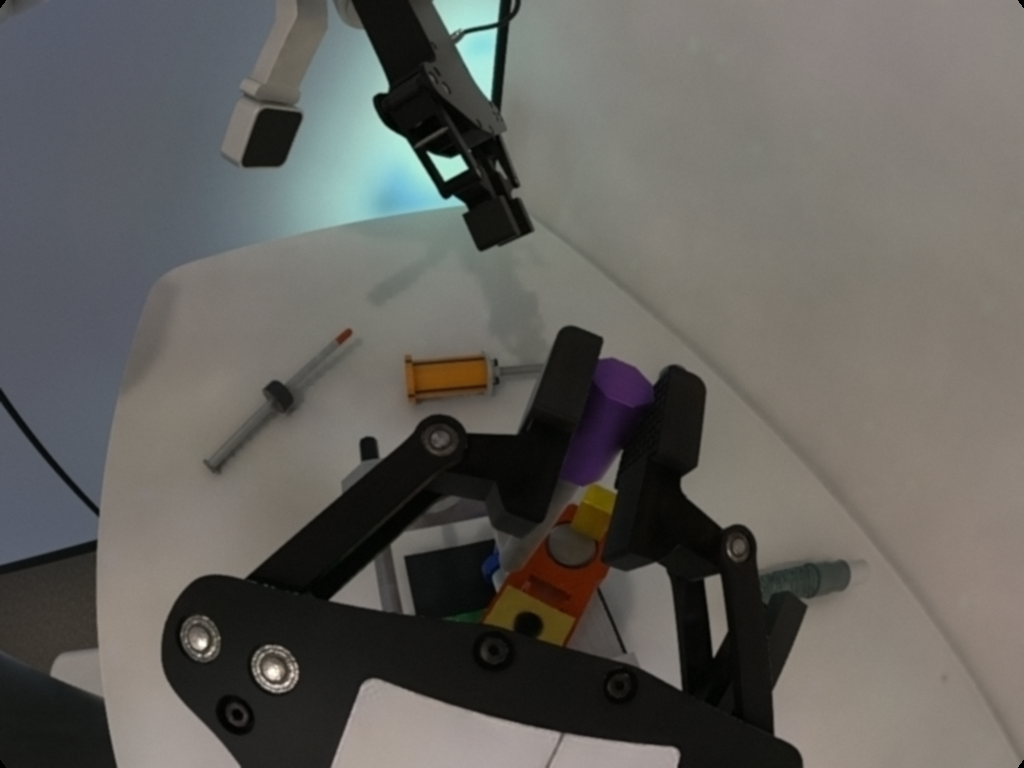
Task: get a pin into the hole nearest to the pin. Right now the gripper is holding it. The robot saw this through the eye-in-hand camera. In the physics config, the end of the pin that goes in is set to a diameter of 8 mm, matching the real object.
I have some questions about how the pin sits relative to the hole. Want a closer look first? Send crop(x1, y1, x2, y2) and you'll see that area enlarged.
crop(400, 510, 600, 710)
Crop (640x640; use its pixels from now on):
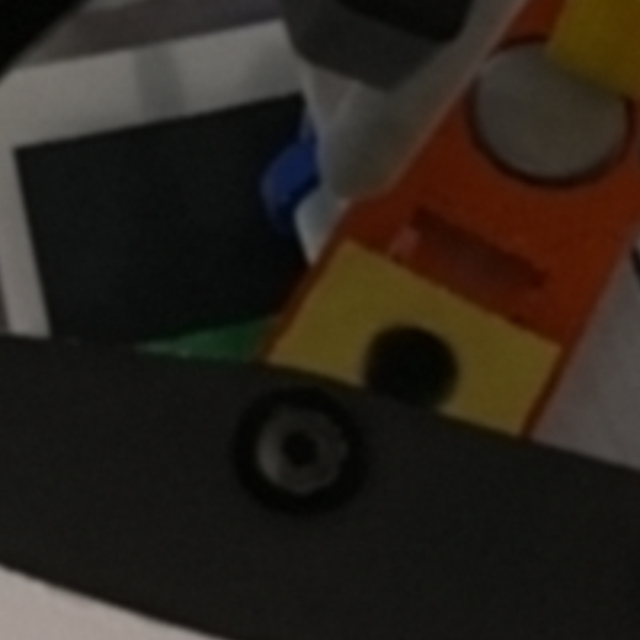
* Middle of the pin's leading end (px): (346, 177)
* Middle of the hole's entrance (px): (409, 369)
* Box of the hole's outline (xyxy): [363, 327, 455, 413]
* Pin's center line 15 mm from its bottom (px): (394, 105)
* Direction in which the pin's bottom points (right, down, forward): [-0.28, 0.73, 0.62]
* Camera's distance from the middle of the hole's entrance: 13.9 cm
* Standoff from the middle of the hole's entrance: 7.6 mm
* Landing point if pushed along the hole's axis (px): (340, 205)
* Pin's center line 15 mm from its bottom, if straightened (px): (361, 112)
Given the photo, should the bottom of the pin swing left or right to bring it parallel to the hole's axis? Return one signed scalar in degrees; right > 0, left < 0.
9
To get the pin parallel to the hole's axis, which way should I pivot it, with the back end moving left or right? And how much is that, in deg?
Left, 9°
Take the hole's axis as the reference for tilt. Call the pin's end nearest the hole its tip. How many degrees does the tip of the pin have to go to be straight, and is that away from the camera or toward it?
7°, away from the camera
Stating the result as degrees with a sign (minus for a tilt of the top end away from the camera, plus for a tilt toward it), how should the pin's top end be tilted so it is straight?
+7°
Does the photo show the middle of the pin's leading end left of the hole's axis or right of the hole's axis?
Left
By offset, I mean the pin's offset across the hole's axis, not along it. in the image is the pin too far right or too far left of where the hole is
too far left
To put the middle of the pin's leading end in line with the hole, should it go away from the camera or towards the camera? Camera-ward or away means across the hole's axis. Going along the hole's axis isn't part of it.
Towards
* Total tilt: 12°
